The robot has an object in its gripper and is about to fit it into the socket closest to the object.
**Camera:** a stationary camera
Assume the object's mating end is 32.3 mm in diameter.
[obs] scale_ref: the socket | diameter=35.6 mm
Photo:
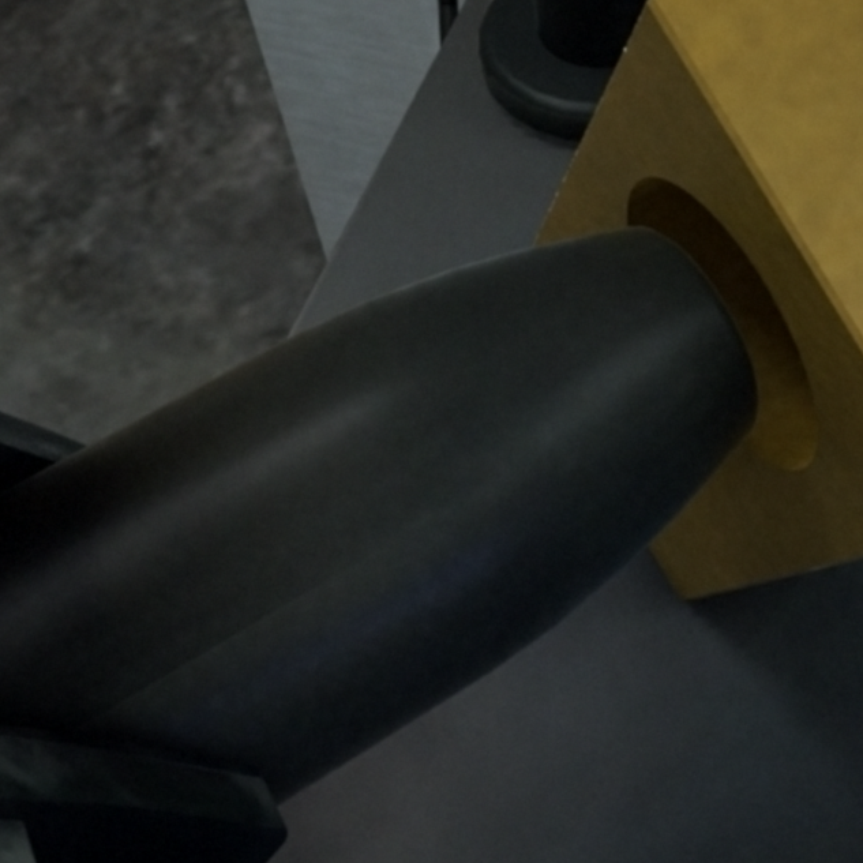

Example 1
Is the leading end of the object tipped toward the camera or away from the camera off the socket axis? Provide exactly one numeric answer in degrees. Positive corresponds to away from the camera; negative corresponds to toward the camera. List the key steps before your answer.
If it were straight, the object would be seen about 71° from end-on
It's seen about 71° from end-on
Its rear end leans 71 - 71 = 0°
Answer: 0

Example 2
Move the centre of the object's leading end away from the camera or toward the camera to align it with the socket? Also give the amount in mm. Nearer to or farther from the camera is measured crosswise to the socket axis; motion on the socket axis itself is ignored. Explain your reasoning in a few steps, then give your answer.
Leading end at (697, 324), socket at (716, 325)
Gap along the axis ≈ 2.6 mm
Pushed straight in, it lands at (717, 313)
Its miss has a component of 7.3 px toward the camera
Scale that way ≈ 3.2 px/mm
Offset = 7.3 / 3.2 = 2.3 mm
Answer: away, 2.3 mm

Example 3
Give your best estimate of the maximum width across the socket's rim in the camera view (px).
331 px

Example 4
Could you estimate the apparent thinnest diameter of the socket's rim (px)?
113 px

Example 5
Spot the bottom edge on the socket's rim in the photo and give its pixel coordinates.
(798, 470)

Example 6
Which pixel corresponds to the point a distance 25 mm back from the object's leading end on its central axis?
(496, 442)

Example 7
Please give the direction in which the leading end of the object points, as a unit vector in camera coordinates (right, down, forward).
[0.84, -0.48, 0.24]
